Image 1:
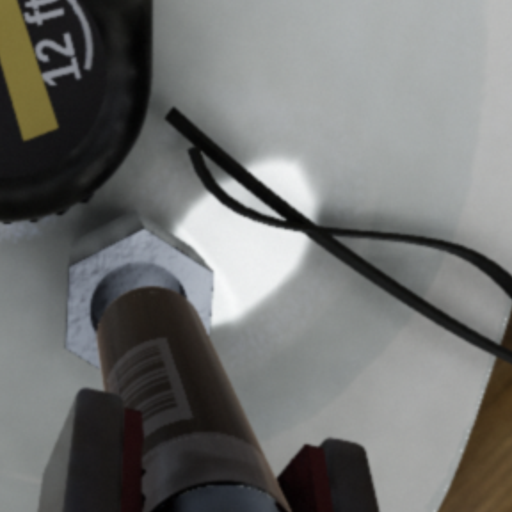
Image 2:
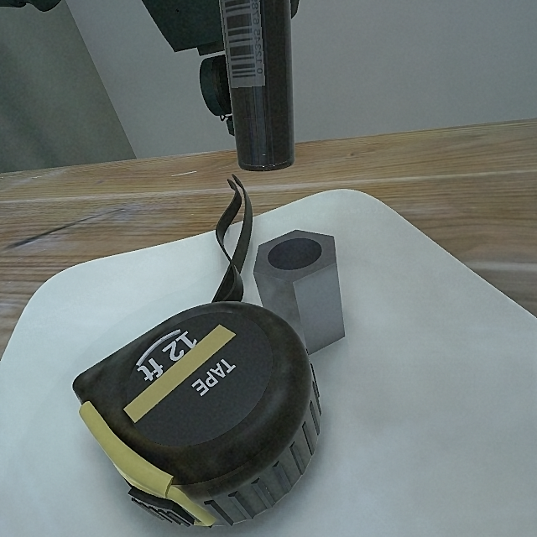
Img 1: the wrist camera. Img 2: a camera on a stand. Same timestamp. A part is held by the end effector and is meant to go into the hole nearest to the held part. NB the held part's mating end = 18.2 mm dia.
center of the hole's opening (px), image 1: (139, 310)
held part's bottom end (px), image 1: (148, 333)
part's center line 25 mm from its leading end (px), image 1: (169, 402)
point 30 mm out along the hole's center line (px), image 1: (149, 345)
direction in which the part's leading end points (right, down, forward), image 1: [-0.10, -0.33, 0.94]
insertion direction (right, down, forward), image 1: [-0.05, -0.16, 0.99]
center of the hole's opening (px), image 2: (294, 253)
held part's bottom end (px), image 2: (266, 165)
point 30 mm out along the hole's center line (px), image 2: (280, 179)
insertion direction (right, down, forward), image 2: [0.20, 0.79, 0.58]
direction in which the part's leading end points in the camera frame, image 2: [0.07, 0.87, 0.48]
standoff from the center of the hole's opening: 36.5 mm
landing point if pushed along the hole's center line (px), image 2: (286, 257)
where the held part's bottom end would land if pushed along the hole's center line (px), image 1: (137, 293)
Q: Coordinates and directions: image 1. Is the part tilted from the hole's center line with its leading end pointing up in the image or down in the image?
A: up
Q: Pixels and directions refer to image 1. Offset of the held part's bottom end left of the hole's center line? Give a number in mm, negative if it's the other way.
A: 0.5
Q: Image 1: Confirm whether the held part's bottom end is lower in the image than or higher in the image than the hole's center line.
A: higher
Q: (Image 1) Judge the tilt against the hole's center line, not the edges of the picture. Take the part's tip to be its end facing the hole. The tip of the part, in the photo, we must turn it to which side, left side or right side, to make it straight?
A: right
